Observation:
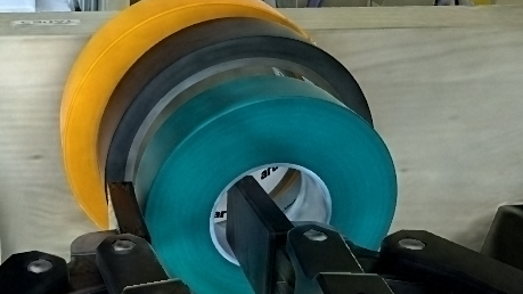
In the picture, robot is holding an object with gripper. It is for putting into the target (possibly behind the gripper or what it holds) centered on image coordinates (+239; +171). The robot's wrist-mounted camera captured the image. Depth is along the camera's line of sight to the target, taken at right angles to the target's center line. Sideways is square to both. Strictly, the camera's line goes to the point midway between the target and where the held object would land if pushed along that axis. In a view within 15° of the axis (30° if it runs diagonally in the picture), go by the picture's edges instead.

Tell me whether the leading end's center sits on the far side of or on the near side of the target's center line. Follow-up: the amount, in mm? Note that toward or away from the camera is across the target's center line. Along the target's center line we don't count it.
near side, 5 mm
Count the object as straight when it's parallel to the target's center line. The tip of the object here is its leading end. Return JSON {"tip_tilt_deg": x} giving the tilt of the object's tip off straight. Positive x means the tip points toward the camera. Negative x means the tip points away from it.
{"tip_tilt_deg": -4.4}
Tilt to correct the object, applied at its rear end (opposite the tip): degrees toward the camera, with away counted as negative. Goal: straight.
-4.4°
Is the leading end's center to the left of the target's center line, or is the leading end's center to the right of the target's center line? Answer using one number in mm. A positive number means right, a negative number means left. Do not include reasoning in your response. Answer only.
0
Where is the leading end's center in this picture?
[249, 186]
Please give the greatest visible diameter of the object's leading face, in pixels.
238 px
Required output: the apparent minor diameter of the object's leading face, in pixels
197 px
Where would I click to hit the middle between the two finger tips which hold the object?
[182, 209]
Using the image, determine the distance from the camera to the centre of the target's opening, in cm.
20.6 cm
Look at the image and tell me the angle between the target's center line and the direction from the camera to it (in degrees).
35.3°
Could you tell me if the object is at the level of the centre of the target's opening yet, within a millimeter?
no
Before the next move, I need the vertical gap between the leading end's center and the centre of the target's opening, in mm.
17 mm
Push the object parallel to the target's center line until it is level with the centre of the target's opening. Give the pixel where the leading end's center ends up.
[232, 160]
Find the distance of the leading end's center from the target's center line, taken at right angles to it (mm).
5 mm
